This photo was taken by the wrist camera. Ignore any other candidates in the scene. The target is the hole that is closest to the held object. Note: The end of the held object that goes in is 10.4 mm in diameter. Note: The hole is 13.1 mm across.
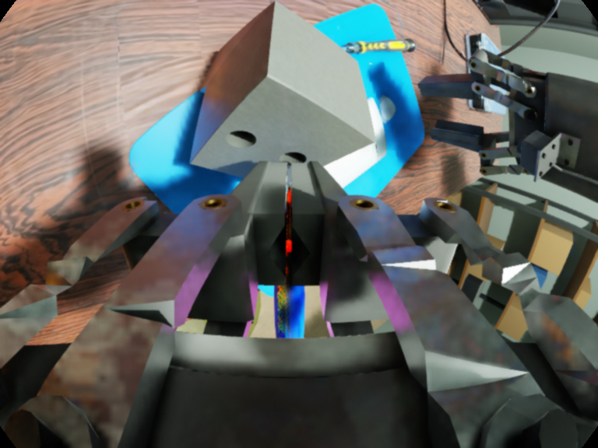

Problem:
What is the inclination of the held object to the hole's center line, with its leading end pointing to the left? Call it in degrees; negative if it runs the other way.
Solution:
0
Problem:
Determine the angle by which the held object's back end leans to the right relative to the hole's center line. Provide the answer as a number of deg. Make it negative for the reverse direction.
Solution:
0
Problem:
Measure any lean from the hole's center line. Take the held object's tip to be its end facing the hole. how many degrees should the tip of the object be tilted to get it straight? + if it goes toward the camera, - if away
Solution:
+17°
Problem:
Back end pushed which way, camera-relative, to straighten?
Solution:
Away from the camera.
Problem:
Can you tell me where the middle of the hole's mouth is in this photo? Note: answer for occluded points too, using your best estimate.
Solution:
(292, 159)
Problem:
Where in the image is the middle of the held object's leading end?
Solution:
(289, 187)
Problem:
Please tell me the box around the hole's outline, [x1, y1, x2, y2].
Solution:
[279, 152, 306, 165]
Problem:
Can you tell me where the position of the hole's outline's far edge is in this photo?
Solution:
(292, 165)
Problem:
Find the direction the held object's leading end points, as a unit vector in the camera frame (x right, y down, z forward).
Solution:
[-0.02, -0.85, 0.53]
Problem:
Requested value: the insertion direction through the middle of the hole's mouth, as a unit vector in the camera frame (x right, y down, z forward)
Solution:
[-0.02, -0.97, 0.25]
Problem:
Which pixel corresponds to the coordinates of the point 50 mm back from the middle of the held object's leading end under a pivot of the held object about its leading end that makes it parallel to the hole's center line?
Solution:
(291, 298)
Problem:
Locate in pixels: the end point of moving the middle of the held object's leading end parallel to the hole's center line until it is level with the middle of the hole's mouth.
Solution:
(289, 159)
